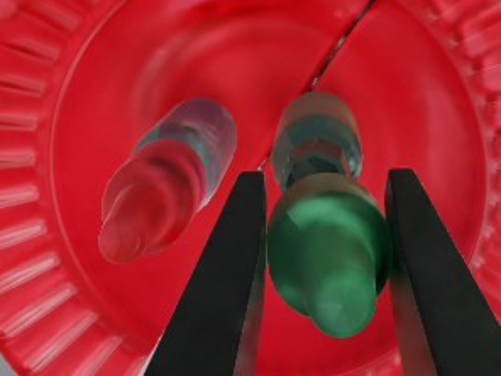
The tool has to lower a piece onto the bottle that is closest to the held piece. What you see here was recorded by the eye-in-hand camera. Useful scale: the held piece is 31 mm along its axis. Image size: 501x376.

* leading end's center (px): [325, 229]
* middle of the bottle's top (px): [314, 185]
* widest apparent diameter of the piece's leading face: 121 px
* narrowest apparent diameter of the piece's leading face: 114 px
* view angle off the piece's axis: 17°
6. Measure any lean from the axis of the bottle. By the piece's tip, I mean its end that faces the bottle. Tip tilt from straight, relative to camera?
5° away from the camera.
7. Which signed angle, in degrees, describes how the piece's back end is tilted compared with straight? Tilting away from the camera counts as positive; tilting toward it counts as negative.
-5°
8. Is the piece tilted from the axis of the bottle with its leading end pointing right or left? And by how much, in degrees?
3° left
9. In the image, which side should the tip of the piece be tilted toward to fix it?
Right
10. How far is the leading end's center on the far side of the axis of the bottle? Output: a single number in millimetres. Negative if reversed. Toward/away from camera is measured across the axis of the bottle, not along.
-2.8
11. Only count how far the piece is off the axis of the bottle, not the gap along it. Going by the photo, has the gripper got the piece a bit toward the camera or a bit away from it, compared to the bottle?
A bit toward the camera, 2.8 mm.
